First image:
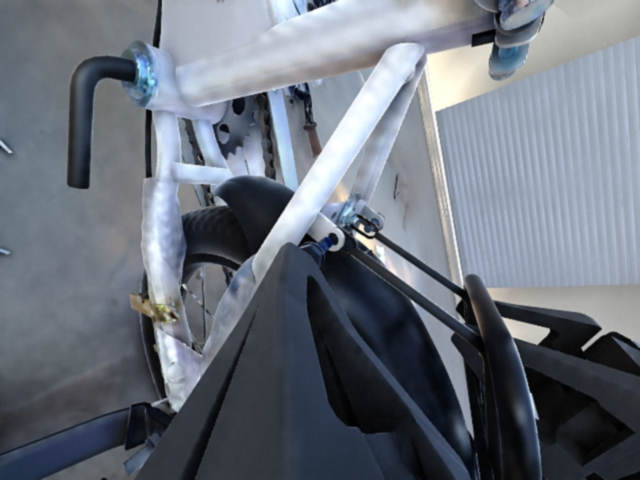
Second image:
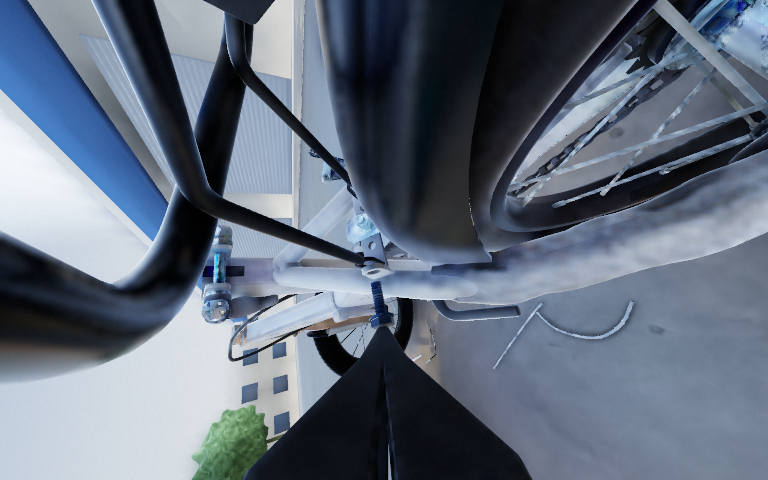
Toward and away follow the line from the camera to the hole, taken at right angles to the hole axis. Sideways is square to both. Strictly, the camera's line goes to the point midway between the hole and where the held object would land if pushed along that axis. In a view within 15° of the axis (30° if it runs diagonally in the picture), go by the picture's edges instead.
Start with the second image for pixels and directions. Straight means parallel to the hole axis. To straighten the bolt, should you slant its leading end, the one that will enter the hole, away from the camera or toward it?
toward
